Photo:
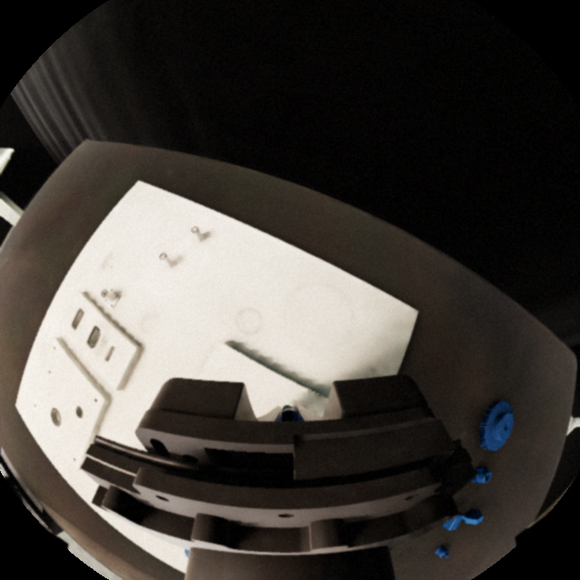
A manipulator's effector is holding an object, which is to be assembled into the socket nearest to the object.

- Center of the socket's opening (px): [287, 410]
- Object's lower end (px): [288, 412]
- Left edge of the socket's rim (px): [281, 410]
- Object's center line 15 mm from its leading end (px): [289, 415]
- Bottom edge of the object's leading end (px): [288, 417]
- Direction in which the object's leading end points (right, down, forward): [-0.04, 0.35, 0.94]
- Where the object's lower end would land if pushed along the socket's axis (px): [288, 412]
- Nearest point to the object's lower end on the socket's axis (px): [287, 410]
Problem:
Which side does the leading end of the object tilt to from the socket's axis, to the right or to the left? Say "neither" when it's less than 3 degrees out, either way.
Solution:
neither
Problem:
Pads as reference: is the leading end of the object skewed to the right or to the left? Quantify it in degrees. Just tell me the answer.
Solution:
2 degrees left
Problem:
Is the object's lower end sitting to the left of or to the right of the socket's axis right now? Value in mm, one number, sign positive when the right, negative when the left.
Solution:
1
